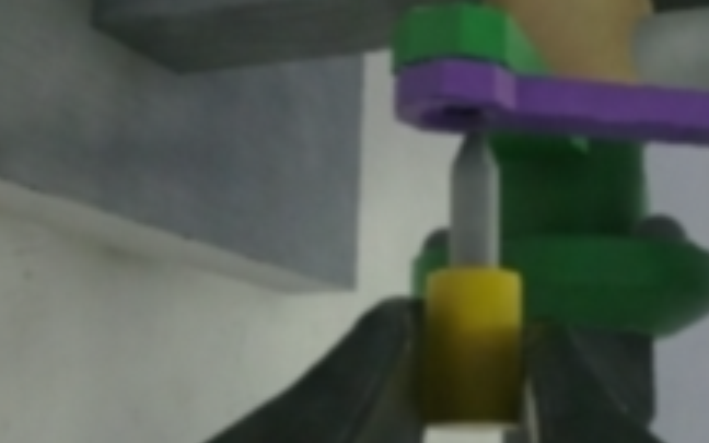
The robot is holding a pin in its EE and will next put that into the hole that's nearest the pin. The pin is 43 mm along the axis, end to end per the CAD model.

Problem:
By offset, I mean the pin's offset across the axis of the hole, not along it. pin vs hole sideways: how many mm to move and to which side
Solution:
2.8 mm, left
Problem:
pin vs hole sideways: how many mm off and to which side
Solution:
2.8 mm, right
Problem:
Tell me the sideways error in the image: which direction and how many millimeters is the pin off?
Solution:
Right, 2.8 mm
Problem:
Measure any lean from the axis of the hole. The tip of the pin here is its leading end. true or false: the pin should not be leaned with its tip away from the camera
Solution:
true
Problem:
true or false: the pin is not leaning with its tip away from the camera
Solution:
false
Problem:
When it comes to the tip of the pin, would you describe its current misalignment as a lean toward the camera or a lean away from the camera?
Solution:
Away
